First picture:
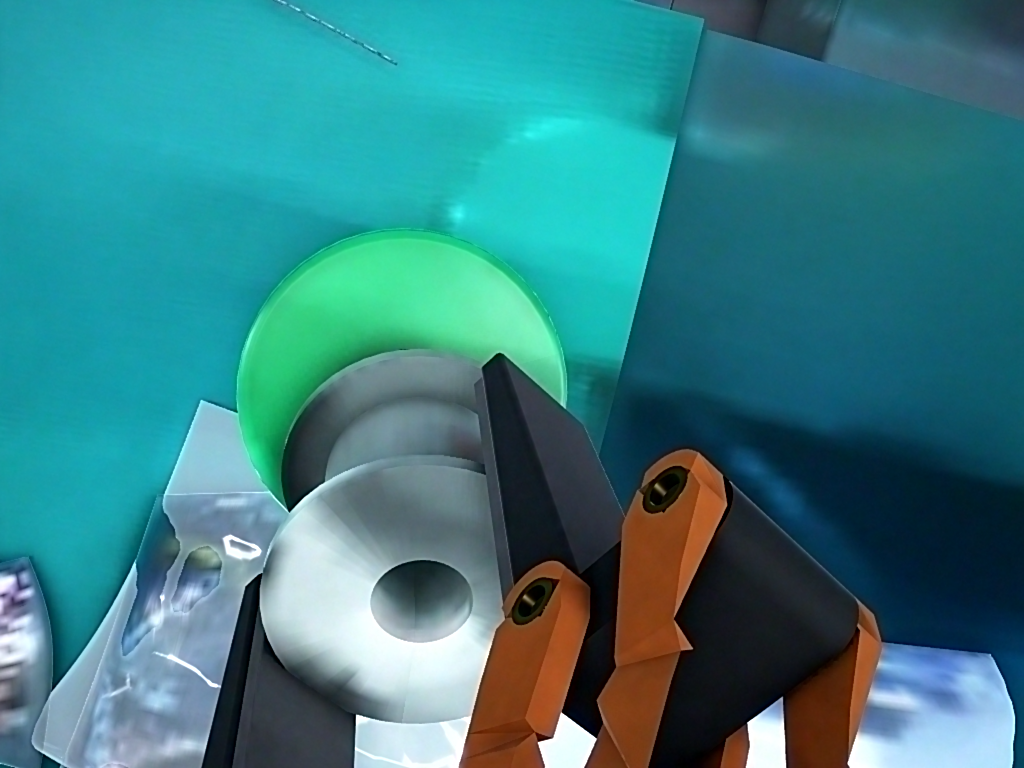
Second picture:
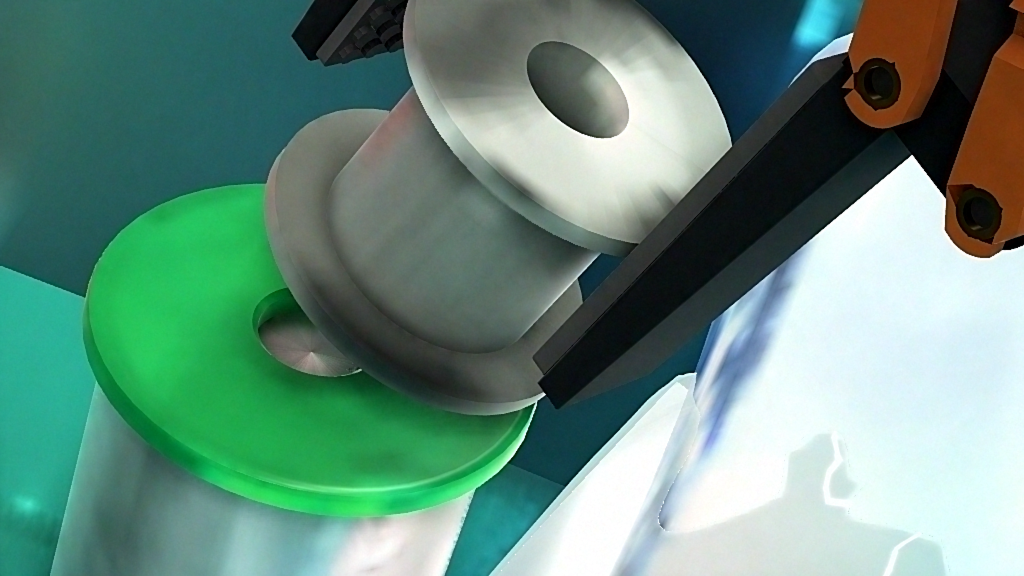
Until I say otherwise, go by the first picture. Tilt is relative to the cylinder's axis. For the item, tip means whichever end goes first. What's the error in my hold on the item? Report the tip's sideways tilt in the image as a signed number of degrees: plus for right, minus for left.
5.4°

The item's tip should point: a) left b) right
a

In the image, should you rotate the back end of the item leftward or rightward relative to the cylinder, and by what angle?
Rightward, 5.4°

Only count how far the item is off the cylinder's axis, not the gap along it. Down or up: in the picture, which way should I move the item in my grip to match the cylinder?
up

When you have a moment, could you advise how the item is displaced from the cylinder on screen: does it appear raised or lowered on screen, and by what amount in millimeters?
Lowered, 11.5 mm

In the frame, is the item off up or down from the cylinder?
down

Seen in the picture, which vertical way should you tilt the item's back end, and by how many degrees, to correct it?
Up, 18.4°

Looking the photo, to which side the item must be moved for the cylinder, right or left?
Left

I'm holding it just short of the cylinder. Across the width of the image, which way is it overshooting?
To the right.

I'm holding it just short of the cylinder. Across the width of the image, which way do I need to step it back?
To the left.
